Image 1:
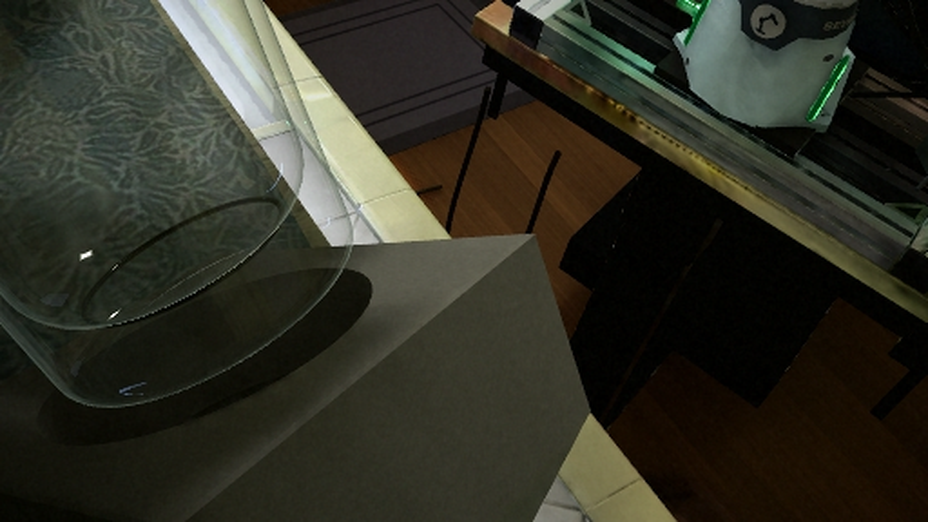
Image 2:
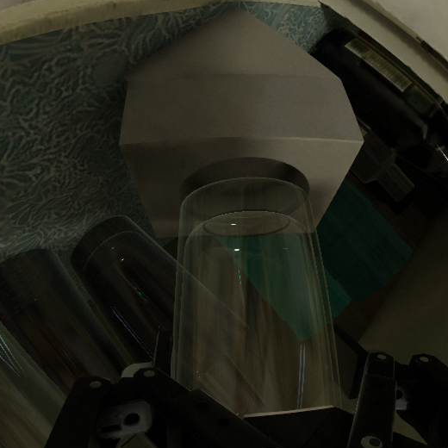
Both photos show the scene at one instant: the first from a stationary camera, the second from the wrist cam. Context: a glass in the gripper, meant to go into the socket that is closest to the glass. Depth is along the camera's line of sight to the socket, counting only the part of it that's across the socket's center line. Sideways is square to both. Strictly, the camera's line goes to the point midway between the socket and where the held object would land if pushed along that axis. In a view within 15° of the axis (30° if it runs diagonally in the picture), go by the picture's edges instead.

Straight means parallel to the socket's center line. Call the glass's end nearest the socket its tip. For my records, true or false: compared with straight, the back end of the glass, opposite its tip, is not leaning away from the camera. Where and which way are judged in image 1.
True
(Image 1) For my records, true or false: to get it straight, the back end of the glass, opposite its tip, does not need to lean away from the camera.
False
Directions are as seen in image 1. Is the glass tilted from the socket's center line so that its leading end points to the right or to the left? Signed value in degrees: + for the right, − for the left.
7
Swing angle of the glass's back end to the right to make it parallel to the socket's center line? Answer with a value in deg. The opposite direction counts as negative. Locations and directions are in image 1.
7
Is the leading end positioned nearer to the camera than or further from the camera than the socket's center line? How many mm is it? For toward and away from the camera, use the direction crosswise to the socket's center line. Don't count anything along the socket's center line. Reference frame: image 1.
Further, 3 mm
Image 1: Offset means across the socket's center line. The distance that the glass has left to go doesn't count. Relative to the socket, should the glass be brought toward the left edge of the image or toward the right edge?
It should be brought toward the left edge.
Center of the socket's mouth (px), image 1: (208, 345)
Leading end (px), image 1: (215, 309)
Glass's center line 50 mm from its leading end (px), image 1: (76, 84)
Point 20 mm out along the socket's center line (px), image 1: (167, 253)
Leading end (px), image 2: (244, 201)
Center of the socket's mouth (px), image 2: (244, 197)
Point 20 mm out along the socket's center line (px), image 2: (247, 232)
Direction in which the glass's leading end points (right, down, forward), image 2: [-0.04, -0.99, 0.12]
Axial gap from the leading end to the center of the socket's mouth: 5 mm
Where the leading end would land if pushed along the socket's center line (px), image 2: (243, 192)
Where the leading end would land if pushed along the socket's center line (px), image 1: (225, 333)
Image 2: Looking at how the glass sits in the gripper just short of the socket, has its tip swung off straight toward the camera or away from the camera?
Its tip has swung 9° toward the camera.
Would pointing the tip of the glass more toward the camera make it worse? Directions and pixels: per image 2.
Yes
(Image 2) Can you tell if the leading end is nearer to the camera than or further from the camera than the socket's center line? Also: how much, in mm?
Nearer, 5 mm
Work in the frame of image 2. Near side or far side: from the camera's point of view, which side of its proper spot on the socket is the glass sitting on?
Near side
